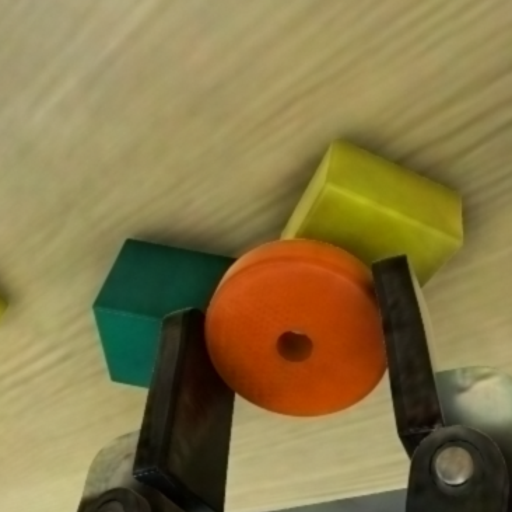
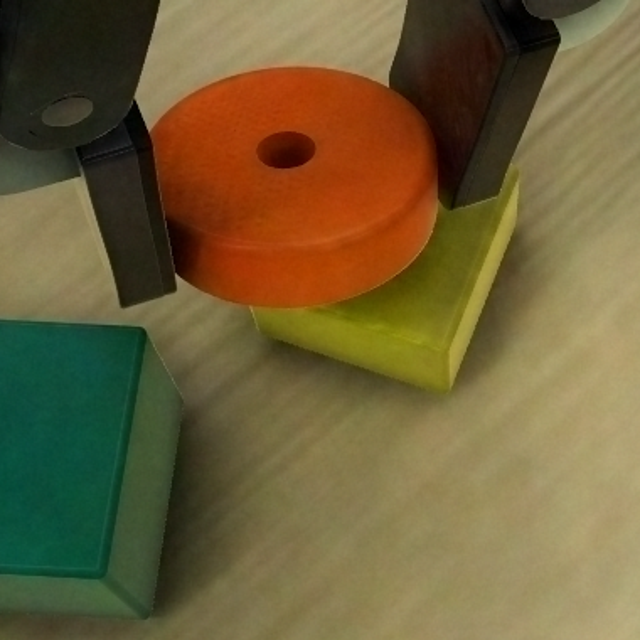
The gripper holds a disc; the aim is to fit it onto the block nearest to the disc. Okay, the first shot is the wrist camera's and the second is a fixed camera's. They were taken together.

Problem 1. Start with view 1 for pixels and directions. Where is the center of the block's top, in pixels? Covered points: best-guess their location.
(360, 264)
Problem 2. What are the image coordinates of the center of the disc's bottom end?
(301, 318)
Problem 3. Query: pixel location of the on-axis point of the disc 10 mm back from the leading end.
(295, 345)
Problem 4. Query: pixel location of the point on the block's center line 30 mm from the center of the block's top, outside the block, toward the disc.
(346, 381)
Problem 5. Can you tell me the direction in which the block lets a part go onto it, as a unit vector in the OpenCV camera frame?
[0.17, -0.75, 0.64]
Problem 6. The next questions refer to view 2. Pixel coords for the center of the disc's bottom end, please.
(295, 212)
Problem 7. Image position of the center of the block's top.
(383, 223)
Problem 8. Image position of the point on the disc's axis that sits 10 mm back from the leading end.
(287, 150)
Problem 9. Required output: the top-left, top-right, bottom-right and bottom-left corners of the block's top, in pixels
(324, 103), (523, 164), (447, 353), (237, 284)
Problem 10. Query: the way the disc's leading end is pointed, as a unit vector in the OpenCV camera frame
[-0.01, 0.65, 0.76]
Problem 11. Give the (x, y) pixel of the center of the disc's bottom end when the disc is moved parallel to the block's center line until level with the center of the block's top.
(306, 258)
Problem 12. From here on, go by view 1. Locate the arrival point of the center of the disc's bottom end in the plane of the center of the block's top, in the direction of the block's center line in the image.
(309, 276)
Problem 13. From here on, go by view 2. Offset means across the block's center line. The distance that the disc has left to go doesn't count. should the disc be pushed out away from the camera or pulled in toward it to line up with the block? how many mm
pushed out away from the camera, 4 mm
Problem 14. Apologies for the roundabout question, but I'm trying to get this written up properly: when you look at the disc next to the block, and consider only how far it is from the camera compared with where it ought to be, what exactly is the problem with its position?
It's too close to the camera
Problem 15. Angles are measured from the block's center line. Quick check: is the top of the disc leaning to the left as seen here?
No.
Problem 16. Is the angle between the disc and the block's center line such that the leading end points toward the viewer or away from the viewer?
toward
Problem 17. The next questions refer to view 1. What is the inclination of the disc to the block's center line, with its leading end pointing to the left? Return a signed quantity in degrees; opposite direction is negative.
0
